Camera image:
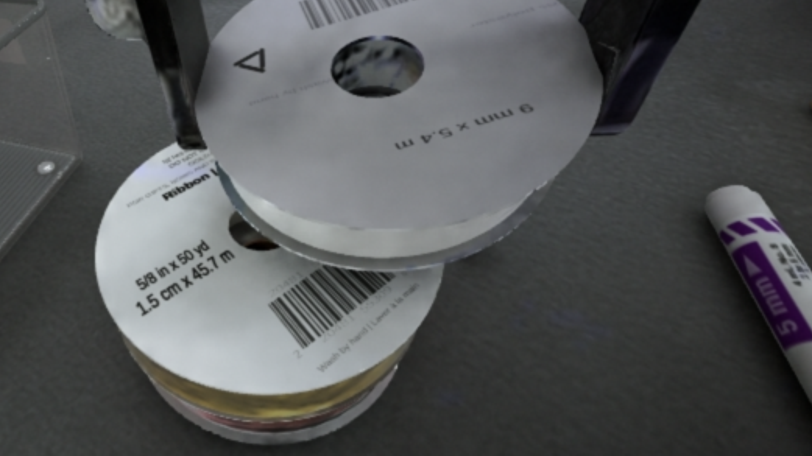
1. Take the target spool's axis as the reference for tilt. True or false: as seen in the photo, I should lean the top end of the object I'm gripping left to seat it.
False
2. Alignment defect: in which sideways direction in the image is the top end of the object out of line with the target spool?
Left
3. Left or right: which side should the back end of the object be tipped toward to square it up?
Right
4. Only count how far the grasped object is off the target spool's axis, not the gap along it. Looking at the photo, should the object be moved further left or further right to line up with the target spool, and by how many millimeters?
Further left, 27 mm
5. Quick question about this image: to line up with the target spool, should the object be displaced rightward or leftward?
It should be displaced leftward.
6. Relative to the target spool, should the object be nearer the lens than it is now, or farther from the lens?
Nearer
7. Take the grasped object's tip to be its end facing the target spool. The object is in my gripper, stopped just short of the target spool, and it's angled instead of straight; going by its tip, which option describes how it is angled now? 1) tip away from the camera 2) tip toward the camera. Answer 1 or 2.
1
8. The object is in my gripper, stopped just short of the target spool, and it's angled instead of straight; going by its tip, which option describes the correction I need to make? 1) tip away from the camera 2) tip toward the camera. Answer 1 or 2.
2
